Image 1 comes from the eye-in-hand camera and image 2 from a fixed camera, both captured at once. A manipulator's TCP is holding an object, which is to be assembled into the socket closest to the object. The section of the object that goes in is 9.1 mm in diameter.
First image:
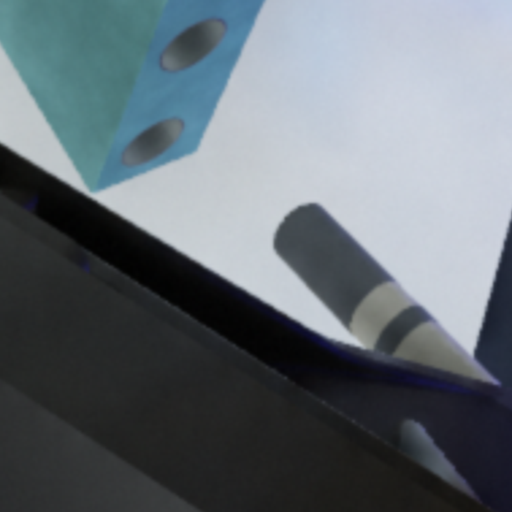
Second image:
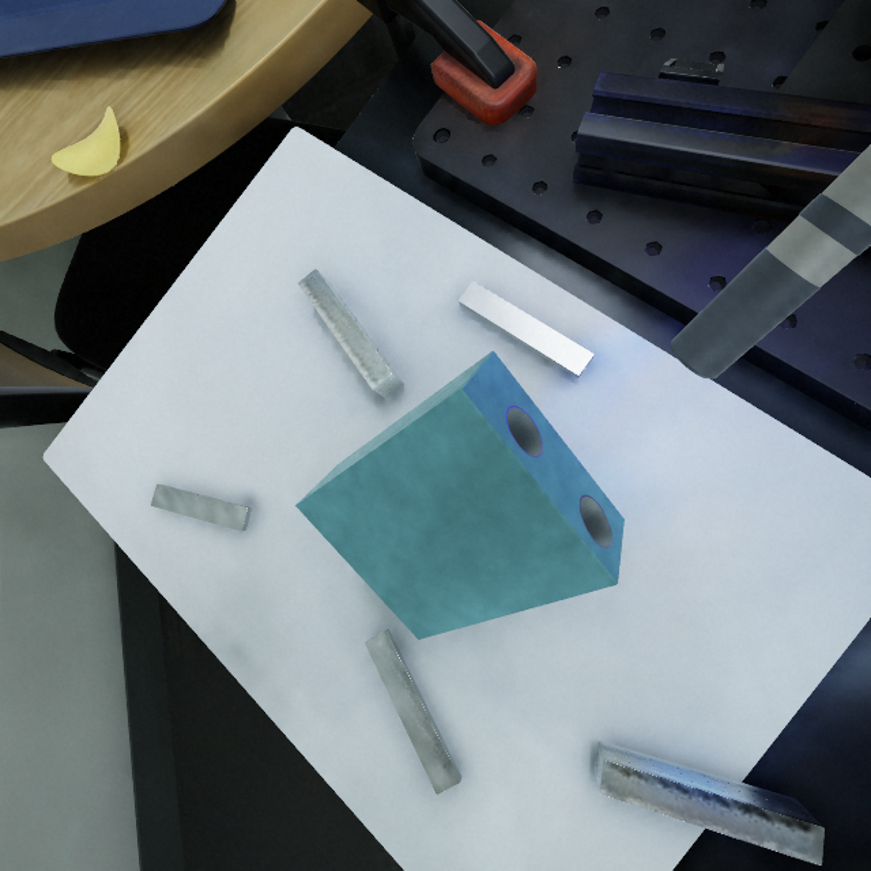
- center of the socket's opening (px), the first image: [193, 45]
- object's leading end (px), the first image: [296, 226]
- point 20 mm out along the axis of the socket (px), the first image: [263, 143]
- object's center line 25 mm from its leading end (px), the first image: [409, 343]
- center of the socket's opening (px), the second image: [525, 431]
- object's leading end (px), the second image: [690, 361]
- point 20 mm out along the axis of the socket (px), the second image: [611, 382]
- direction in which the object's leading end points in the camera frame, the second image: [-0.44, 0.63, 0.65]
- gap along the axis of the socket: 33 mm
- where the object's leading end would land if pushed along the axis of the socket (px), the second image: [532, 446]
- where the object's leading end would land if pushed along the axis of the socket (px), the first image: [180, 60]
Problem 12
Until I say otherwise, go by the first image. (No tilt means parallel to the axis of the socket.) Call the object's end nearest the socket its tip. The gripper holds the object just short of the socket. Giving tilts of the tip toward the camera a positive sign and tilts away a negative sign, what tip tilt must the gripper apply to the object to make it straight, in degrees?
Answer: +16°
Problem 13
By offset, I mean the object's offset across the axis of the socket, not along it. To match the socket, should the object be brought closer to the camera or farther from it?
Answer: Closer
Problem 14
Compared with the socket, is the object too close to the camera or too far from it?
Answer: Too far
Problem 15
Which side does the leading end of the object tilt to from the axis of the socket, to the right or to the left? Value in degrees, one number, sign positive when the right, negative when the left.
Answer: -8
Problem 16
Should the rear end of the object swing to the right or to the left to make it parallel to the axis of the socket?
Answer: left
